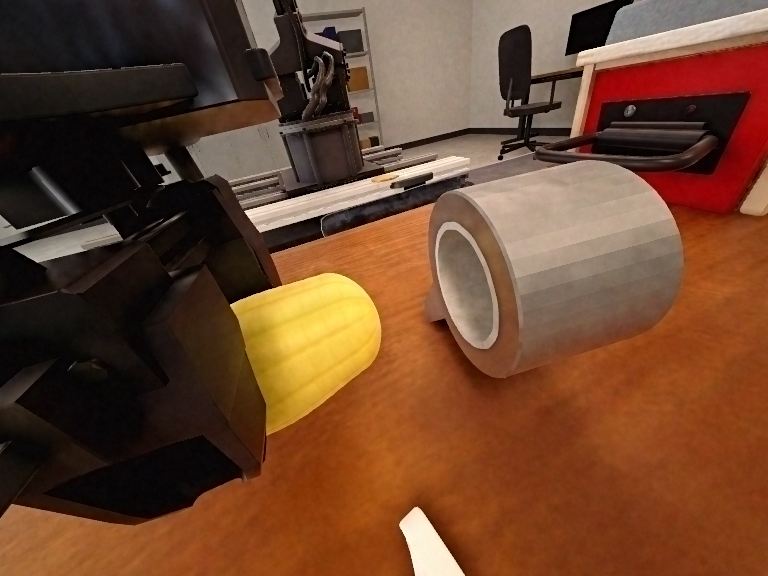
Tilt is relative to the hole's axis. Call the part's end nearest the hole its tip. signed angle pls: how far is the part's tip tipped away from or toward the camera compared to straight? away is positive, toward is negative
+2°
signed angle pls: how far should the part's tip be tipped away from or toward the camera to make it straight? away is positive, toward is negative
-2°
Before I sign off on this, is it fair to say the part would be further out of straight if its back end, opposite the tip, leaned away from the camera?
No
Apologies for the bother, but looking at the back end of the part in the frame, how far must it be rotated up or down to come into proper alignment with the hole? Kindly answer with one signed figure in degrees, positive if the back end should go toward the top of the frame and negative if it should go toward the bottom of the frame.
+10°
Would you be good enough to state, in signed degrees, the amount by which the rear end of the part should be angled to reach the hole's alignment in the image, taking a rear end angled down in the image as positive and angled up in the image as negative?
-10°
